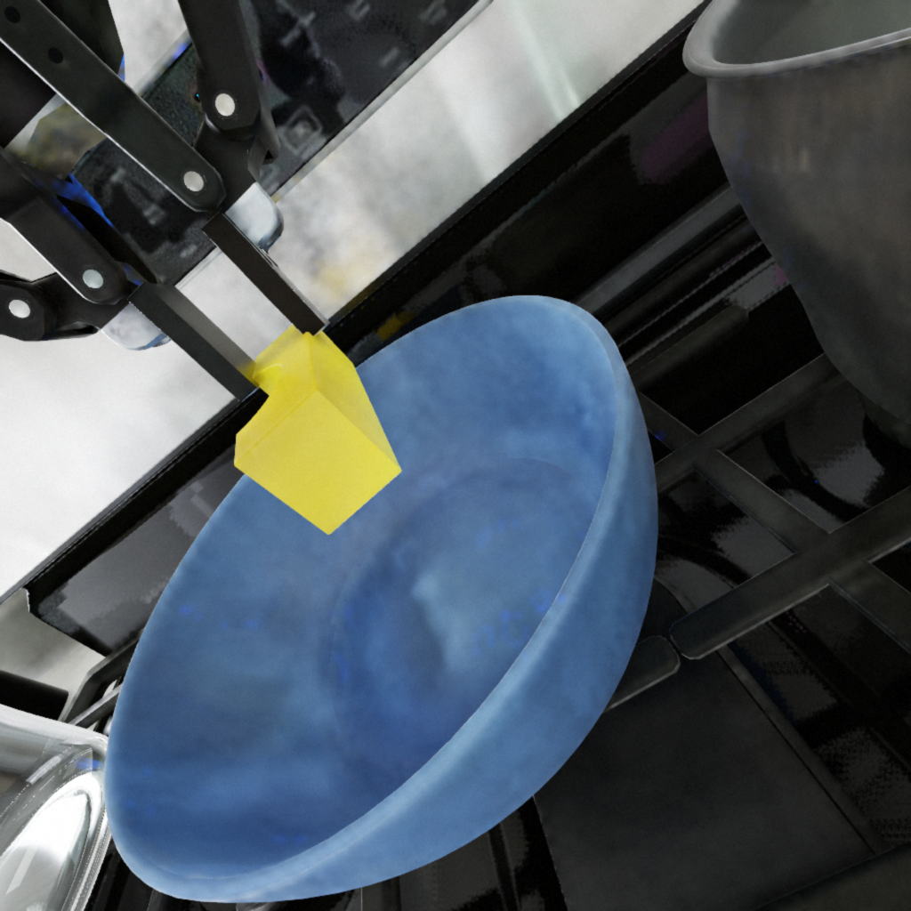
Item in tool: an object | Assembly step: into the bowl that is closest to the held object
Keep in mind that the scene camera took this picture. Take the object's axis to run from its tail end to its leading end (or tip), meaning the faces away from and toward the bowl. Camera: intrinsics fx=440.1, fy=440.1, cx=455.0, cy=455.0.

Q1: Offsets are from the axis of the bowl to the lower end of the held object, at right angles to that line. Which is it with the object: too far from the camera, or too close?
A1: Too far from the camera, 7.2 mm.

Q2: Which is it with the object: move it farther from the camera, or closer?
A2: Move it closer to the camera, 7.2 mm.

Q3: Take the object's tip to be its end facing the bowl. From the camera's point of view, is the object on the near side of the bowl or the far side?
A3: The far side.

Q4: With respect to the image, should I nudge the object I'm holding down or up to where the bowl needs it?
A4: down

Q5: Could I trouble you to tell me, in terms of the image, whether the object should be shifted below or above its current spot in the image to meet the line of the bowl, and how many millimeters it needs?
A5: Below, 14.6 mm

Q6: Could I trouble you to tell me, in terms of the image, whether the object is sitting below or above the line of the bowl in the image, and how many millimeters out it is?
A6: Above, 14.6 mm
